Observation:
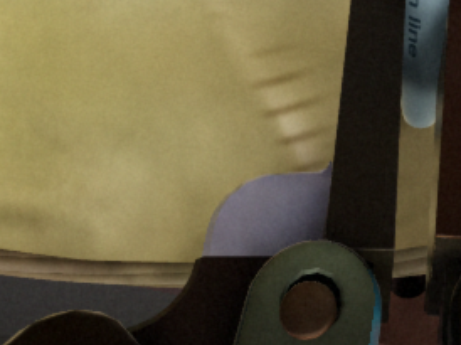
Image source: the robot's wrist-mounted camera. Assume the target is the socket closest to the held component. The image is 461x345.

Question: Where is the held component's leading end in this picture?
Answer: [420, 115]
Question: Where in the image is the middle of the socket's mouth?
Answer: [408, 275]
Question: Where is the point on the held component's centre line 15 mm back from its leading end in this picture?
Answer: [424, 57]
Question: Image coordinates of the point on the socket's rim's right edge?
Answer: [430, 277]
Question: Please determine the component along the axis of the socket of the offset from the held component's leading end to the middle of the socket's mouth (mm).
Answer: 74
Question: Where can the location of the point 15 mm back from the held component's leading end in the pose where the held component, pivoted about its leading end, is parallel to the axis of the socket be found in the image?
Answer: [425, 60]
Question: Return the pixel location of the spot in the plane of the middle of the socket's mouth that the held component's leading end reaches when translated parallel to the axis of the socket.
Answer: [405, 285]
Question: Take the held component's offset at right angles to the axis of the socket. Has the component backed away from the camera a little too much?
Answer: No
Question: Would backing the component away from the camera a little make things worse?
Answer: No
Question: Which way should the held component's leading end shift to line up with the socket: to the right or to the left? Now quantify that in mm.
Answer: 0 mm
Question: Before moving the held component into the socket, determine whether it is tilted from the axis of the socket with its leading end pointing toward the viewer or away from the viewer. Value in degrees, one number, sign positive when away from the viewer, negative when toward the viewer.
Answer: -2
